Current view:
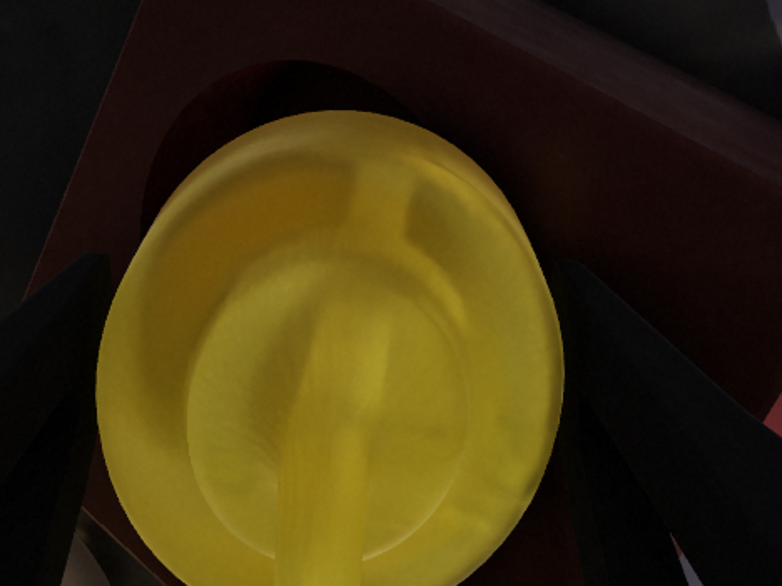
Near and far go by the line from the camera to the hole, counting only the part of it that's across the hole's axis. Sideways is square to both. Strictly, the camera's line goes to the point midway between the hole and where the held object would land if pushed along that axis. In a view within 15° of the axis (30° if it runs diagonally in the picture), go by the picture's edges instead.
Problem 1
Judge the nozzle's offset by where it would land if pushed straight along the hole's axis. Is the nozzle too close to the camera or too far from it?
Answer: Too close
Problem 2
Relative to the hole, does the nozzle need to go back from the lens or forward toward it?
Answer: Back from the lens, 6.5 mm.
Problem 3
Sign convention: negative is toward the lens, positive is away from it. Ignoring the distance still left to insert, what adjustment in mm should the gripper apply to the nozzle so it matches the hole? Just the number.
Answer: 6.5
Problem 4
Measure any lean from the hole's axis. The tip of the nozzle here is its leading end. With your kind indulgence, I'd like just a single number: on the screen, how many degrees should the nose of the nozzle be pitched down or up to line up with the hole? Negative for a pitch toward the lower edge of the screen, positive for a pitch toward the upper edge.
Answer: -16°
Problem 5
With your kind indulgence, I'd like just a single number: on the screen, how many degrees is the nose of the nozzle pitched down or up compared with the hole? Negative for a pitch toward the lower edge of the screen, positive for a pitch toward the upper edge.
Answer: +16°
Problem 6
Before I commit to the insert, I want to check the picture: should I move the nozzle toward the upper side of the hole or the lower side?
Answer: Move it toward the upper side in the picture.
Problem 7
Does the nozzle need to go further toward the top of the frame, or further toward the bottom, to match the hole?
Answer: Further toward the top
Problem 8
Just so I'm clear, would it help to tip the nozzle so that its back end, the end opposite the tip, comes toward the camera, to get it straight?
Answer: No
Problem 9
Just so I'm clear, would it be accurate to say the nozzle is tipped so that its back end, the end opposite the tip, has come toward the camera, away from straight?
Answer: Yes
